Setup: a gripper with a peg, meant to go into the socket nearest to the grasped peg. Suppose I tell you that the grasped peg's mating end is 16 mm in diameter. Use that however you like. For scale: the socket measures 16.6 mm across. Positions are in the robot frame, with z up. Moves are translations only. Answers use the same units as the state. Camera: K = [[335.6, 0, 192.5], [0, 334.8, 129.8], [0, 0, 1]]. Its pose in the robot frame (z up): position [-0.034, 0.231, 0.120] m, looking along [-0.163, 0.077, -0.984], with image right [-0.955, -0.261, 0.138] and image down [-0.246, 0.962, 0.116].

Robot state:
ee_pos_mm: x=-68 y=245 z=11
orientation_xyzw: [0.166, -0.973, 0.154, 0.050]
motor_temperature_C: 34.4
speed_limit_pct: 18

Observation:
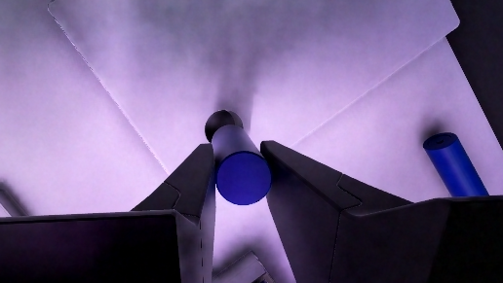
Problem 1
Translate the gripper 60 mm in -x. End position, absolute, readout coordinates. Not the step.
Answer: x=-128 y=245 z=11
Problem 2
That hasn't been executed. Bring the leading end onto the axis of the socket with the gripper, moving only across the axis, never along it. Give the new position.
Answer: x=-65 y=240 z=11
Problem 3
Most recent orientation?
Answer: [0.166, -0.973, 0.154, 0.050]
